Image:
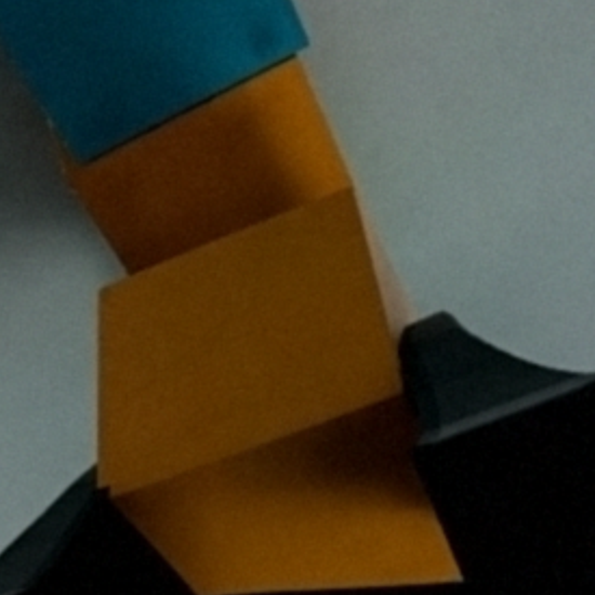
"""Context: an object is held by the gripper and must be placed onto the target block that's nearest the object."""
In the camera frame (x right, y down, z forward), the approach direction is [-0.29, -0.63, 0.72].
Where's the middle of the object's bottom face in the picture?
(277, 327)
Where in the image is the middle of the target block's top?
(229, 206)
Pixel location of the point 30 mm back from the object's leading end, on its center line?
(300, 480)
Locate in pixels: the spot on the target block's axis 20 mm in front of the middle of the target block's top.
(266, 280)
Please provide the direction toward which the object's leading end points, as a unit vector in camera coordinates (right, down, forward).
[-0.09, -0.68, 0.73]
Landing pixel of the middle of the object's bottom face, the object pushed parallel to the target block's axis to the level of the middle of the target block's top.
(234, 237)
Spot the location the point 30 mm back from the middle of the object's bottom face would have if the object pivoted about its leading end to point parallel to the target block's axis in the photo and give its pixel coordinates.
(344, 469)
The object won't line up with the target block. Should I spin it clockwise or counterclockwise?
Spin it 2° clockwise.
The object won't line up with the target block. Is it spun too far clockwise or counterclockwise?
It's spun 2° too far counterclockwise.
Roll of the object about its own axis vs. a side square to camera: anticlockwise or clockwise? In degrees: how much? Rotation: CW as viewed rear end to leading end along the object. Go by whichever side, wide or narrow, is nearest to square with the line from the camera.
Anticlockwise, 17 degrees
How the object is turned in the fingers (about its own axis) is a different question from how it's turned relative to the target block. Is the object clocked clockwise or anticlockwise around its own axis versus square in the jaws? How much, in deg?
Anticlockwise, 2 degrees
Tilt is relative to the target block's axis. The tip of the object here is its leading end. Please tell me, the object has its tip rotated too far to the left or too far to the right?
Too far to the right.
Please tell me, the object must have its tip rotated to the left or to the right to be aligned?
To the left.
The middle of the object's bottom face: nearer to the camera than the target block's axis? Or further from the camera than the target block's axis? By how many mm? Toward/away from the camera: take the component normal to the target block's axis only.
Further, 6.5 mm
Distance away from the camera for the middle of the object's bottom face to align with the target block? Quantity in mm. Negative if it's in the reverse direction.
-6.5
